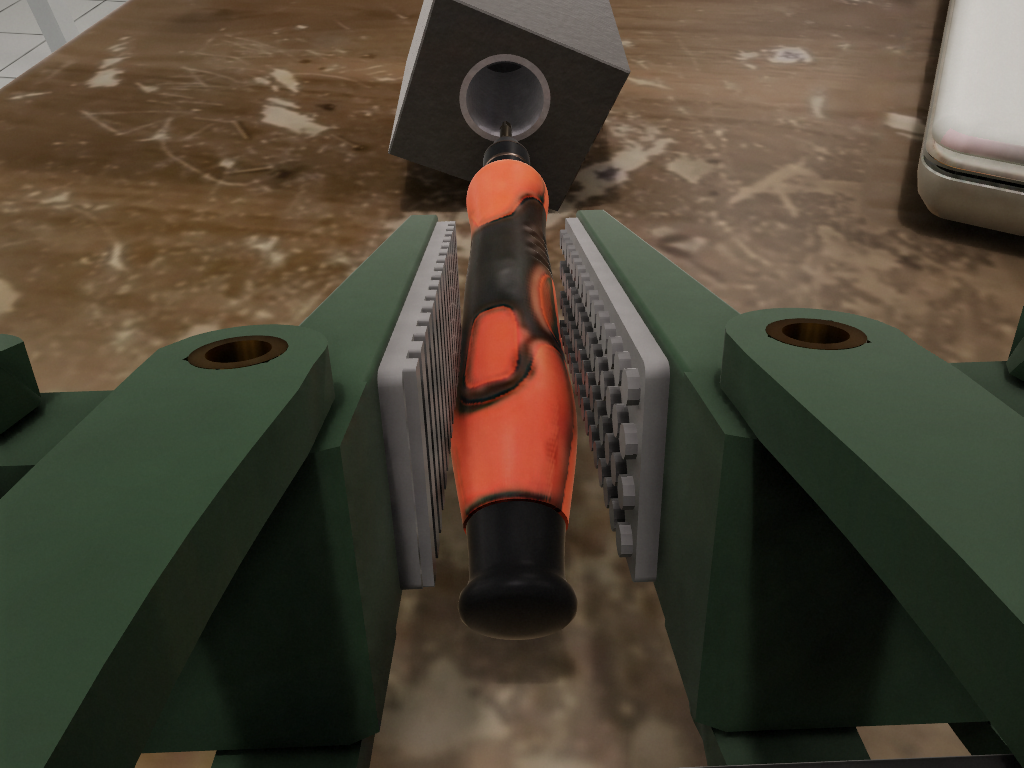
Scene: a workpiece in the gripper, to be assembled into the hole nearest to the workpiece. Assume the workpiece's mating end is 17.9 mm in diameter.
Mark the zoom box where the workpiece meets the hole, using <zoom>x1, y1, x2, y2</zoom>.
<zoom>390, 0, 650, 260</zoom>
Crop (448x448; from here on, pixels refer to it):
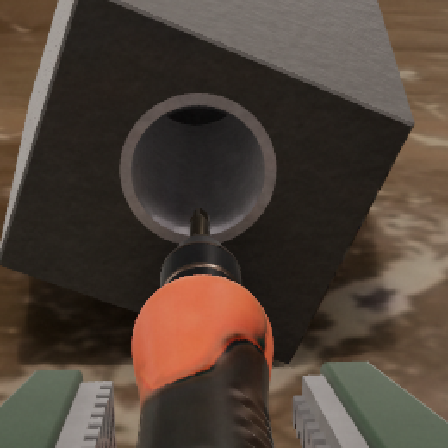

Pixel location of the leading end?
(199, 210)

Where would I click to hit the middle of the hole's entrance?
(198, 173)

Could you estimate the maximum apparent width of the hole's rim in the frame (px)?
134 px

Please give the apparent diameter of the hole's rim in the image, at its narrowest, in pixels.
130 px

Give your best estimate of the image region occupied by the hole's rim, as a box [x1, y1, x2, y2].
[131, 105, 264, 235]

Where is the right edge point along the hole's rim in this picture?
(265, 171)

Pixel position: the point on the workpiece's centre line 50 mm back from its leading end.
(204, 421)

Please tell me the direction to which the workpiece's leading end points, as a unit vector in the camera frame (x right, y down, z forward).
[-0.02, -0.75, 0.66]

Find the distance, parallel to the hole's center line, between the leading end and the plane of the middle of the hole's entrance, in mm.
2.9 mm

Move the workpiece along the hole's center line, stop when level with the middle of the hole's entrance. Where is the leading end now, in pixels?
(198, 201)

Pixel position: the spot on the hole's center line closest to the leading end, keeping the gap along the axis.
(198, 182)

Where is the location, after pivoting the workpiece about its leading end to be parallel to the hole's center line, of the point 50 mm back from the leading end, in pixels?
(203, 415)

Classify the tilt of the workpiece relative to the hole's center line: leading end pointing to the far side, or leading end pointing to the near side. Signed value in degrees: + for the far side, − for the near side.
-1.1

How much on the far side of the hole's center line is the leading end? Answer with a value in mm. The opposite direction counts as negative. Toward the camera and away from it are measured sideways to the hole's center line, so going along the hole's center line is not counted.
4.2

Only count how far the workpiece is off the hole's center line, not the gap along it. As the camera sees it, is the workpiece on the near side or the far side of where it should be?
the far side

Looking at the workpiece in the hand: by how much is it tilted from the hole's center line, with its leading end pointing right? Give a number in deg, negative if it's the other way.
-0.2

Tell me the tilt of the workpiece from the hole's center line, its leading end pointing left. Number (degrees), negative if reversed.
0.2
